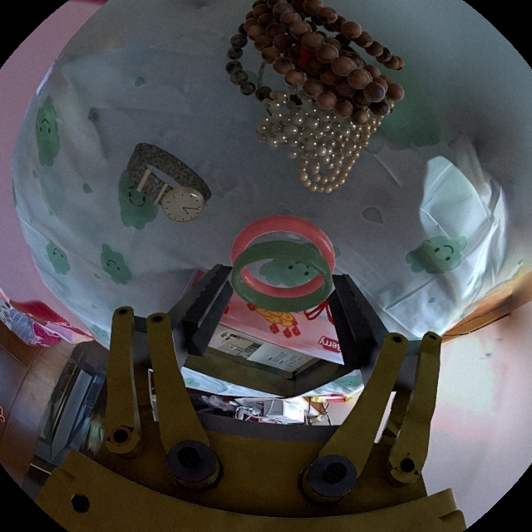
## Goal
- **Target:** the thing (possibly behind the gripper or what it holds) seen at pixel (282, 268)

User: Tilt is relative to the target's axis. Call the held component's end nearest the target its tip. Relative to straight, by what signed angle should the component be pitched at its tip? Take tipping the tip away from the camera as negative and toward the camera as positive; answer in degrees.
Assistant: -10°

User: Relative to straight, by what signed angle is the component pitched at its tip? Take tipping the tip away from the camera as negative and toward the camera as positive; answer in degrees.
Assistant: +10°

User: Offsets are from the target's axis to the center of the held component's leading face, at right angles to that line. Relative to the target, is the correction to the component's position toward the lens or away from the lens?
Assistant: Away from the lens

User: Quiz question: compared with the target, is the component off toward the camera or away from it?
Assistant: Toward it

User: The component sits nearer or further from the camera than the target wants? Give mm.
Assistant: Nearer, 10.5 mm.
